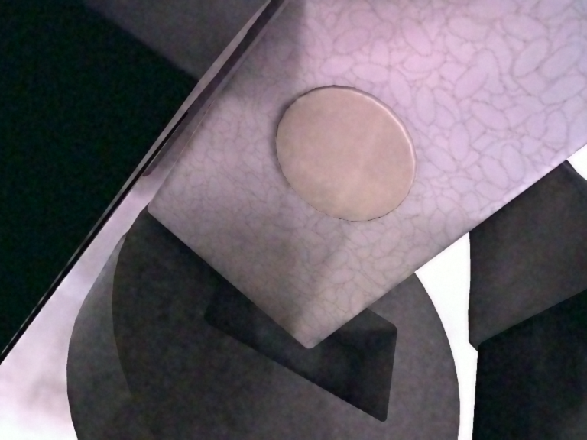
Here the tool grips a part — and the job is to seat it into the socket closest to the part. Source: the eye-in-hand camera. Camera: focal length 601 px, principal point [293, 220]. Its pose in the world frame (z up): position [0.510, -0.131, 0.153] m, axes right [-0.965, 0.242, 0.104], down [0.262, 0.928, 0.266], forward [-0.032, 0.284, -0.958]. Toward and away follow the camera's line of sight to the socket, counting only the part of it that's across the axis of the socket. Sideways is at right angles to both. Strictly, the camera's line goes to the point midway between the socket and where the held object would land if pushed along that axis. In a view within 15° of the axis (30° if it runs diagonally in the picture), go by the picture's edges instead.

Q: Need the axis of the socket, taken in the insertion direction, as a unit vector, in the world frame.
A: [0.63, 0.57, -0.54]

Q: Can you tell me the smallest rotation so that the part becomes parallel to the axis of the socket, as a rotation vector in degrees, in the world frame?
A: [1, -1, -1]

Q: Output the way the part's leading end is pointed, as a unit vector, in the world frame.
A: [0.61, 0.57, -0.56]

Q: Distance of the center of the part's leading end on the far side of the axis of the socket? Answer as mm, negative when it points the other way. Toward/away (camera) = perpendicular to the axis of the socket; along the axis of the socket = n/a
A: -1.6

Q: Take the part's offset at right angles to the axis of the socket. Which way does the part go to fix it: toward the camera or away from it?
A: Away from the camera, 1.6 mm.

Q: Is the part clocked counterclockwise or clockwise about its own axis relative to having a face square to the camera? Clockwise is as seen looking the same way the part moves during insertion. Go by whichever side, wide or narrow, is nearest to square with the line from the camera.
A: Counterclockwise

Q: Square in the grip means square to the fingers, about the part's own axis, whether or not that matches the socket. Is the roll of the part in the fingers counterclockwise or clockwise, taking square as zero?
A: Clockwise

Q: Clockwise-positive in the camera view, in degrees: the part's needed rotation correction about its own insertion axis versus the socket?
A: -13°

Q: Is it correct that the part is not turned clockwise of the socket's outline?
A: No

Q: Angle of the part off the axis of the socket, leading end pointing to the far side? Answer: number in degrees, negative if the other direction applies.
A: 1

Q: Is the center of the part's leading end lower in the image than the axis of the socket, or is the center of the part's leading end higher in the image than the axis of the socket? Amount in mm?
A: 16.9 mm higher

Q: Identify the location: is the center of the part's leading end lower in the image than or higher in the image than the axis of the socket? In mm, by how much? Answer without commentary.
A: 16.9 mm higher

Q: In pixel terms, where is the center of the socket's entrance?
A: [310, 323]

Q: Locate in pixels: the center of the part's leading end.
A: [254, 248]

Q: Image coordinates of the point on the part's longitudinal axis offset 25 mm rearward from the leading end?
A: [331, 165]

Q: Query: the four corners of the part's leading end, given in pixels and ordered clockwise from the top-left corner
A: [142, 211], [206, 155], [350, 280], [307, 353]

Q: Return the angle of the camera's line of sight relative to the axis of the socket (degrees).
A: 44

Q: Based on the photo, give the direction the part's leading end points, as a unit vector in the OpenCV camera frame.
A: [-0.51, 0.54, 0.67]

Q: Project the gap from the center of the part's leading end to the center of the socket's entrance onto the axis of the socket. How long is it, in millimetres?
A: 4.0 mm

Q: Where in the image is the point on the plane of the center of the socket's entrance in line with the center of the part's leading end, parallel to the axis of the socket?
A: [243, 259]
